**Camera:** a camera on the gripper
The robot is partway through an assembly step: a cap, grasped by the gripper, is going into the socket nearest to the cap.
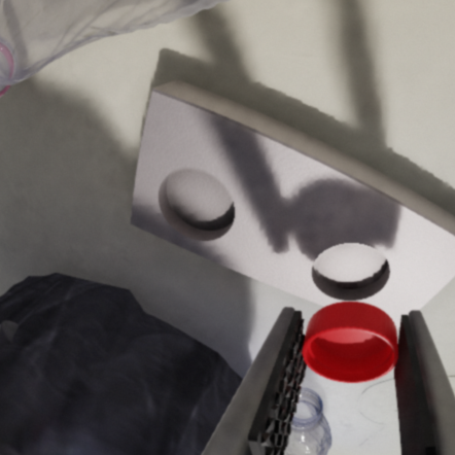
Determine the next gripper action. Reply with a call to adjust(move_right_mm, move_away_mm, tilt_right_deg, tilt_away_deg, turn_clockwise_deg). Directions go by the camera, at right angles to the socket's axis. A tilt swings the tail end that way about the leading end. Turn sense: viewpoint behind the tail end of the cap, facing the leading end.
adjust(0.0, -2.1, 3, 5, 0)

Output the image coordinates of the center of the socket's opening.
[350, 274]

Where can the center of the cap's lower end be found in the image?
[351, 331]

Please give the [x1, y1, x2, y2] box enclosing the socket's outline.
[311, 242, 389, 300]

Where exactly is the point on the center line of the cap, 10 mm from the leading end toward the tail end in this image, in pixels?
[350, 355]

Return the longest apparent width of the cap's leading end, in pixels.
89 px

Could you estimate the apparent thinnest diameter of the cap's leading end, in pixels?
58 px

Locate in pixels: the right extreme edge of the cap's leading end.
[396, 332]

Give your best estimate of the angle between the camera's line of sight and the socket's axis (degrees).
43 degrees

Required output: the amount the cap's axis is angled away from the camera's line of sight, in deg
49 degrees

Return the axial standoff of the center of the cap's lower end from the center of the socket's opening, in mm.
26.4 mm

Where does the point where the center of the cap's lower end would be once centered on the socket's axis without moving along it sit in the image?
[351, 328]

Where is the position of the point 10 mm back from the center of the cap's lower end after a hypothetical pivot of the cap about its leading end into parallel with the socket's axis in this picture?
[351, 356]

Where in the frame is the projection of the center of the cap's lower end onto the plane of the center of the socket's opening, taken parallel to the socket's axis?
[350, 278]
